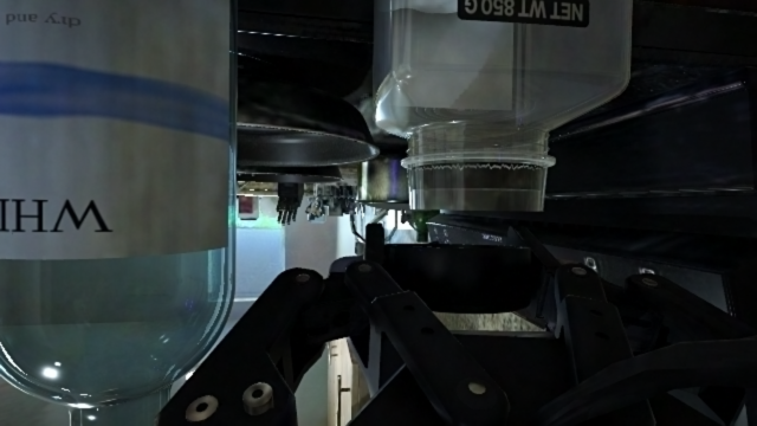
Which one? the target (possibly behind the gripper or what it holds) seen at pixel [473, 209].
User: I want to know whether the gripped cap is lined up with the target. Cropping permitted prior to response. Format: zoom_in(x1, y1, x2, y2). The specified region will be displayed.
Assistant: zoom_in(320, 80, 620, 380)
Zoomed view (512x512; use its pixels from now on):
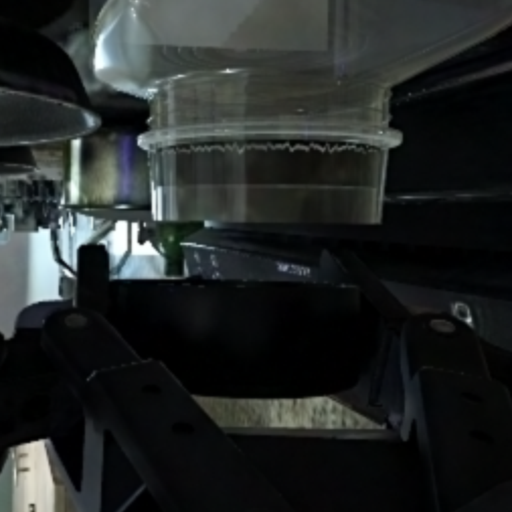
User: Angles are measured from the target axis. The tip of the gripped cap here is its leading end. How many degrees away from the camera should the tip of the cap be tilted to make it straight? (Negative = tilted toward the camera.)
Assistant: -4.2°
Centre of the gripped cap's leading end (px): [227, 282]
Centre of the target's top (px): [262, 221]
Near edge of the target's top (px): [265, 222]
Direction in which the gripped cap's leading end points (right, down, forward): [0.02, -1.00, 0.05]
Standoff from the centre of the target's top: 13.8 mm
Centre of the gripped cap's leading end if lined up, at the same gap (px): [260, 283]
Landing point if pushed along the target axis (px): [229, 220]
